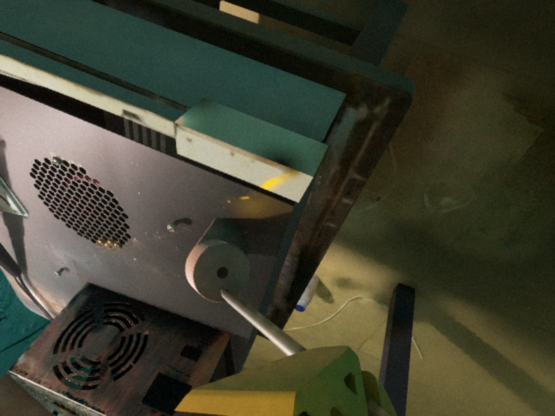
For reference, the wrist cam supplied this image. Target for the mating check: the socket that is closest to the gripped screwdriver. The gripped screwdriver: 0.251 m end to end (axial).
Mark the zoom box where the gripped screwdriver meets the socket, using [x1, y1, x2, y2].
[170, 240, 270, 340]
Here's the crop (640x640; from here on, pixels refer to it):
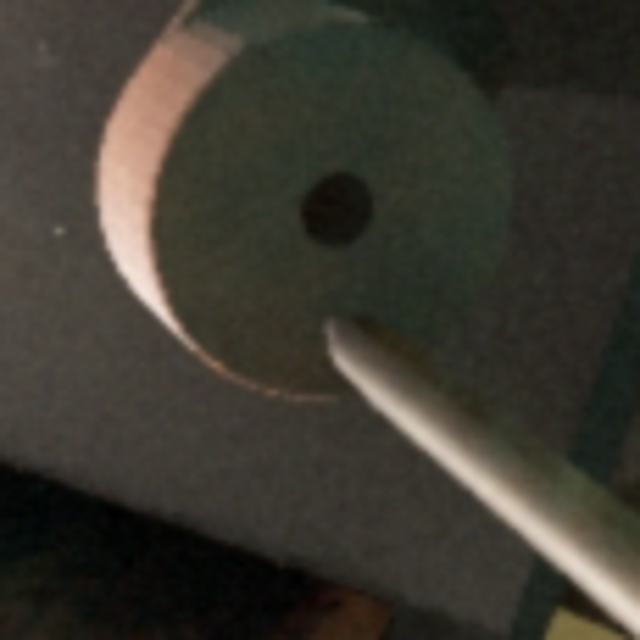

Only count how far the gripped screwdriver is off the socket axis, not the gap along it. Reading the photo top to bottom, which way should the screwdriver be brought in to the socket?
Toward the top

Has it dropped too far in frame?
Yes

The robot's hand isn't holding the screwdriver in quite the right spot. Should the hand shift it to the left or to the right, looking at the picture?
It should shift it to the right.

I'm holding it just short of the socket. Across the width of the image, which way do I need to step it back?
To the right.

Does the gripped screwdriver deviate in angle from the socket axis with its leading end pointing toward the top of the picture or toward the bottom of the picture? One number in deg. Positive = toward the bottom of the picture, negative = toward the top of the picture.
-1

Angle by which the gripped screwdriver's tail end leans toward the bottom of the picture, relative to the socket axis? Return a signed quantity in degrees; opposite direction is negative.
1
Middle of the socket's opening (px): [337, 210]
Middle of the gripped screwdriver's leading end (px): [334, 323]
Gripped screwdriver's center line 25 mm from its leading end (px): [447, 418]
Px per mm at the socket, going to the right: 12.3
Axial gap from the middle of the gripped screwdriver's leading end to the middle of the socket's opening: 2.0 mm
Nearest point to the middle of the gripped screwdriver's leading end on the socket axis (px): [345, 214]
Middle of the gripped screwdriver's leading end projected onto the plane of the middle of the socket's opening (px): [327, 317]
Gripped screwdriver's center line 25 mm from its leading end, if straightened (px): [445, 410]
